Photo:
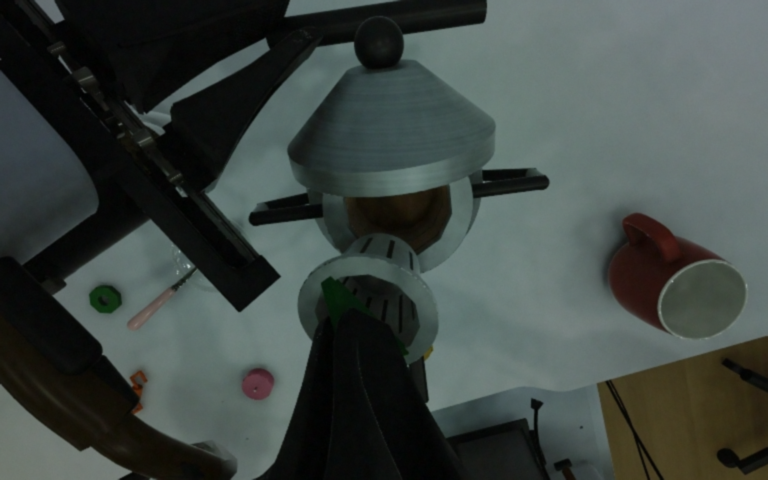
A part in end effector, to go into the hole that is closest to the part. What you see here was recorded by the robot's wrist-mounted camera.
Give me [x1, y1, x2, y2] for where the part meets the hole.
[270, 60, 610, 400]
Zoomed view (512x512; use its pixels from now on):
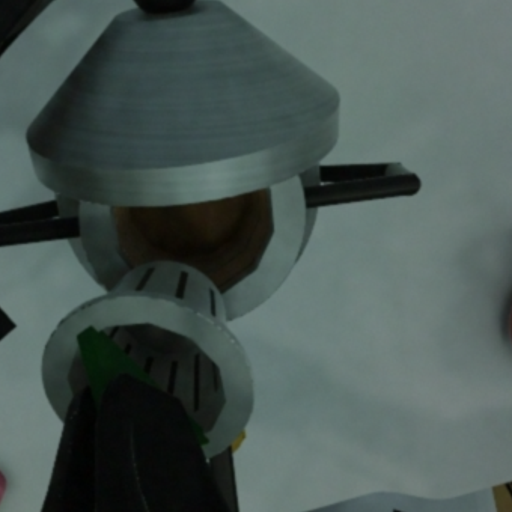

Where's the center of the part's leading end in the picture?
[168, 310]

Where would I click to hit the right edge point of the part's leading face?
[225, 314]

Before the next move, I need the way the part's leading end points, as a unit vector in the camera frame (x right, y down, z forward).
[0.15, -0.48, 0.86]

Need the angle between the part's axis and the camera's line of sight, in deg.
34 degrees

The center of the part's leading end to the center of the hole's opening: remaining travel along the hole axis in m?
Hard to tell when looking along the axis: roughly 0.0000 to 0.0090 m. A side view would settle it.

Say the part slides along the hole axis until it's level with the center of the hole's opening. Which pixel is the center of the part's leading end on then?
[168, 305]

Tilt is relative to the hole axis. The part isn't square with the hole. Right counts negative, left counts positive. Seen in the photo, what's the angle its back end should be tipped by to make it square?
-8°

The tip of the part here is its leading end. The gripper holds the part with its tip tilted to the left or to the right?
The tip is tilted to the right.

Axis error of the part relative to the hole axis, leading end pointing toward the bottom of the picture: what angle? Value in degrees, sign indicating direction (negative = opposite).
-14

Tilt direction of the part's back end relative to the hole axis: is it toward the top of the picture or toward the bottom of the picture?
down

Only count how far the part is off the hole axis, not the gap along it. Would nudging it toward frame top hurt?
No

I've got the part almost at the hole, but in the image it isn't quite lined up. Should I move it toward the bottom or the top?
top
